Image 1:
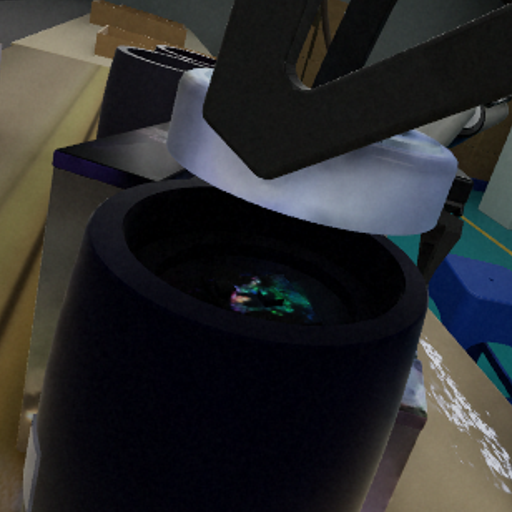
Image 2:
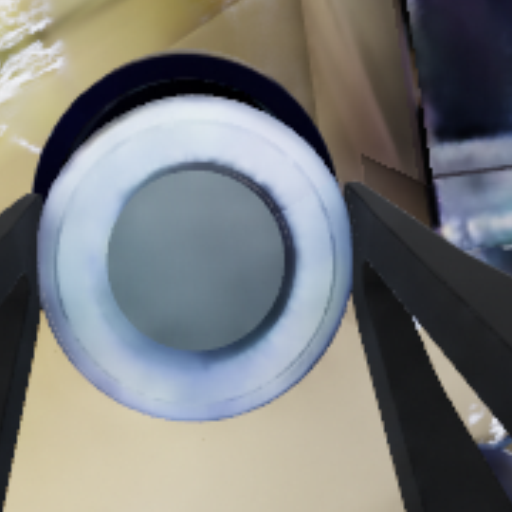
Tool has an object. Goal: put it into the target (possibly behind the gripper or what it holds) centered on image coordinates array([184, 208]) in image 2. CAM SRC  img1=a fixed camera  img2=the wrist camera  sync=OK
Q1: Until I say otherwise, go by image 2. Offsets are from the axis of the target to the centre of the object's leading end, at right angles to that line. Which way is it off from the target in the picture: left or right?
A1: Right
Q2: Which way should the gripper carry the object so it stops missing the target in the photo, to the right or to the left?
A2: It should carry it to the left.
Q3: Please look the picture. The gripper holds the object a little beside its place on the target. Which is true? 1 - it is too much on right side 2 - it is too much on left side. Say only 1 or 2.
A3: 1
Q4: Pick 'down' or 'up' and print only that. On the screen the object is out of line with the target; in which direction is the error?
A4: down
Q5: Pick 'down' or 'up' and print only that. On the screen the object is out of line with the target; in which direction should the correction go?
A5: up
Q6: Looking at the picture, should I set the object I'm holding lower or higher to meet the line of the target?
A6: higher
